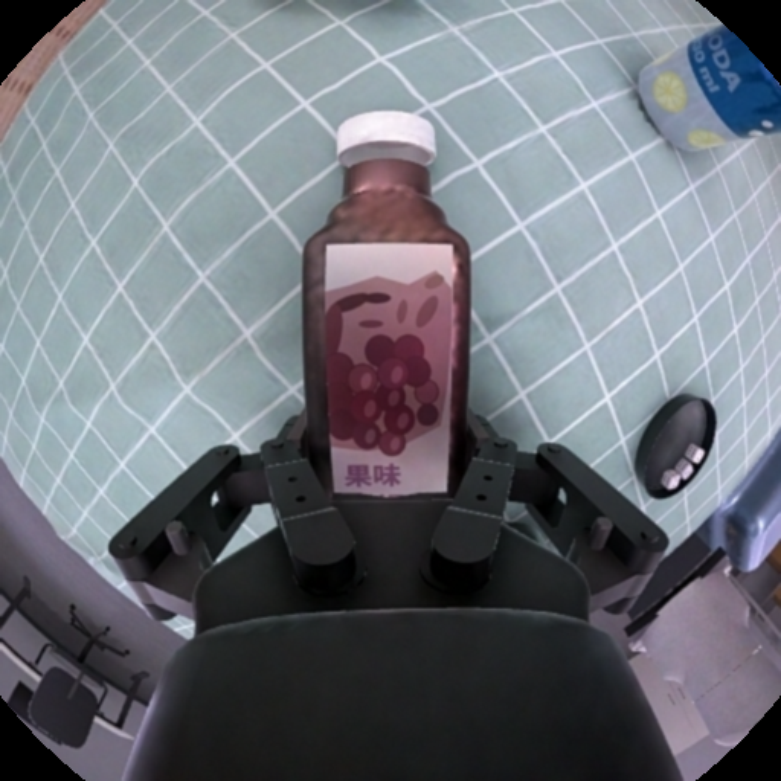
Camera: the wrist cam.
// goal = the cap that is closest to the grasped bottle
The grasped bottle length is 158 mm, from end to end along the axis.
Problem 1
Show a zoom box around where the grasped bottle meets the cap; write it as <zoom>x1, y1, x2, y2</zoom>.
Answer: <zoom>100, 90, 530, 520</zoom>
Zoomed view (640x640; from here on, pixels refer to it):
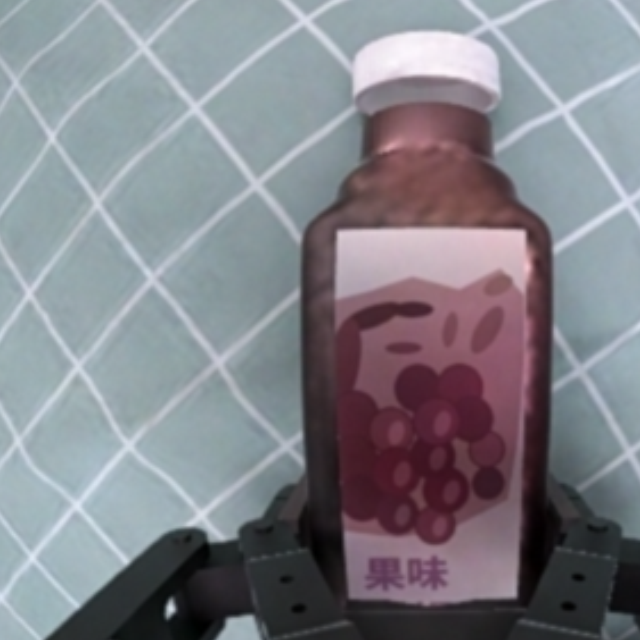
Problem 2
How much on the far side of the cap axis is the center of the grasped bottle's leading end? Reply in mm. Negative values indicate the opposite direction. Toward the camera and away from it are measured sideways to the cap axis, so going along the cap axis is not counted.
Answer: -1.9
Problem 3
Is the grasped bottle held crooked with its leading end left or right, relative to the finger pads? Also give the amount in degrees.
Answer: 0 degrees
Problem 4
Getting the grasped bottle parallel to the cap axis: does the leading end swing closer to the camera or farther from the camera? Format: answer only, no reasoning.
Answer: closer
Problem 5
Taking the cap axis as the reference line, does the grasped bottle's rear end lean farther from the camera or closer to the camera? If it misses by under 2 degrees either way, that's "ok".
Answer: closer
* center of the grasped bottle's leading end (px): (427, 130)
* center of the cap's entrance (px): (426, 101)
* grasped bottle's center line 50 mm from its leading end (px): (428, 304)
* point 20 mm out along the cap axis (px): (427, 166)
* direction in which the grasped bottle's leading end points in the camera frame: [-0.01, -0.98, -0.18]
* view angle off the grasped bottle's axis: 64 degrees
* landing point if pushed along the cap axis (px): (426, 99)
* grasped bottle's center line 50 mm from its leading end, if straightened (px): (429, 305)
